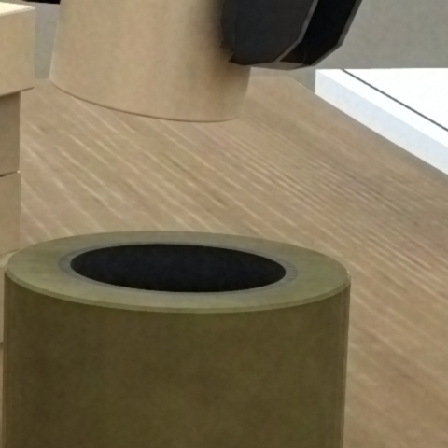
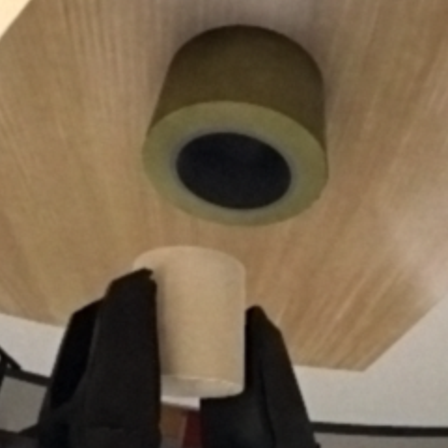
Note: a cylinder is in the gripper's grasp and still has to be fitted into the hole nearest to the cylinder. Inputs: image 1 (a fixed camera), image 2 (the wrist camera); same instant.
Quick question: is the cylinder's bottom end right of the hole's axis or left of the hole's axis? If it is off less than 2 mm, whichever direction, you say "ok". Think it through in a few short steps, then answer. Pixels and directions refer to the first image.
Leading end at (146, 95), hole at (178, 267)
Gap along the axis ≈ 27.5 mm
Pushed straight in, it lands at (141, 279)
Its miss has a component of 36.6 px left
Scale that way ≈ 6.69 px/mm
Offset = 36.6 / 6.69 = 5.5 mm
So: Left
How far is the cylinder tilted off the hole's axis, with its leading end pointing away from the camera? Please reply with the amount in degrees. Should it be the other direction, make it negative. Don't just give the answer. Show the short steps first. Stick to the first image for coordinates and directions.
Leading end at (146, 95)
10 mm back along its center line: (157, 28)
If it were straight, that would be at (148, 27)
The difference has a component of 0.4 px towards the camera
At about 1.07 px/mm, that's 0.4 / 1.07 = 0.4 mm
Its tail end leans asin(0.4 / 10) = 2° that way, so its leading end points away from the camera
So: +2
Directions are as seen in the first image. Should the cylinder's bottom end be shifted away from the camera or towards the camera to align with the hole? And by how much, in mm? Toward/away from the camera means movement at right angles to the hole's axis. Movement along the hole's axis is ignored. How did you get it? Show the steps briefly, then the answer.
The first image: leading end at (146, 95), hole at (178, 267)
The second image: leading end at (189, 269), hole at (233, 174)
Let g be the gap along the axis, d the offset away from the first image's camera, and s the offset to the right in the first image
s ≈ -5.5 mm
In the first image it looks 24.8 mm out along the axis: 0.97 g + 0.23 d = 24.8
In the second image it looks 25.7 mm out along the axis: 0.77 g - 0.62 d + 0.15 s = 25.7
Solving: g = 27.6 mm, d = -8.5 mm
So: Away, 8.5 mm
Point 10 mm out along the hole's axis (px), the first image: (180, 202)
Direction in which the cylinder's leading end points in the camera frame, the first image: [-0.17, 0.93, 0.31]
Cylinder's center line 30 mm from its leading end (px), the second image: (183, 385)
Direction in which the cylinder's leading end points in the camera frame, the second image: [0.05, -0.83, 0.55]
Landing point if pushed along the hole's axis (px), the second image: (205, 186)
